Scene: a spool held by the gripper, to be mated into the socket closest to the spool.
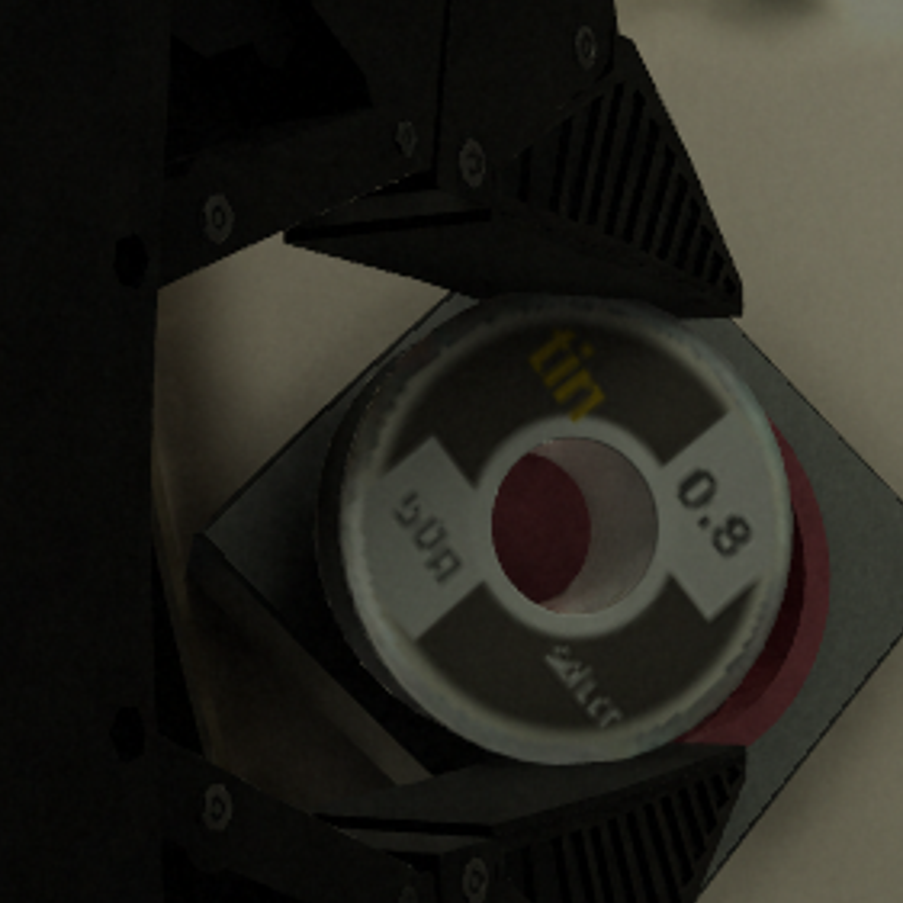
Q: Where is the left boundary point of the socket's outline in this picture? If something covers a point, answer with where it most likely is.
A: [432, 515]

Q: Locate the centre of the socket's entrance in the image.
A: [625, 552]

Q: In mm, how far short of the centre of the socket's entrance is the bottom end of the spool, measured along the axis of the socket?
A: 10 mm

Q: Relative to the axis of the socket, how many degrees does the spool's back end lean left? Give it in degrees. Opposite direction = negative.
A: -1.6

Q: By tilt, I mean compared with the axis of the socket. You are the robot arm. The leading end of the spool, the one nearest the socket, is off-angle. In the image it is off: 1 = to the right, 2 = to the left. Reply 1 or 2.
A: 2

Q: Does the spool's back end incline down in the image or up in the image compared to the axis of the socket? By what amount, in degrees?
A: 13.9° down

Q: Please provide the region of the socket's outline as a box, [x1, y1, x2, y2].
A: [433, 361, 804, 751]

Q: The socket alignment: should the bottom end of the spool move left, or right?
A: Right

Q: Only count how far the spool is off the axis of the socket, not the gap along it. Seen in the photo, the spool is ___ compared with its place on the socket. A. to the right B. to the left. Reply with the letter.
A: B

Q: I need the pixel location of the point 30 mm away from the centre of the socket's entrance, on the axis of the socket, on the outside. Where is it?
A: [695, 501]

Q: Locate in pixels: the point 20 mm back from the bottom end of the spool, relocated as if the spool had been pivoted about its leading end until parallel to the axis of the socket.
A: [556, 491]

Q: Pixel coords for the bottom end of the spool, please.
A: [517, 528]

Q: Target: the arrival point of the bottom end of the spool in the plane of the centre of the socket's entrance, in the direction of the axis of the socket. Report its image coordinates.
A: [500, 546]

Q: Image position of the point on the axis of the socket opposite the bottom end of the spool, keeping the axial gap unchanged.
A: [647, 536]
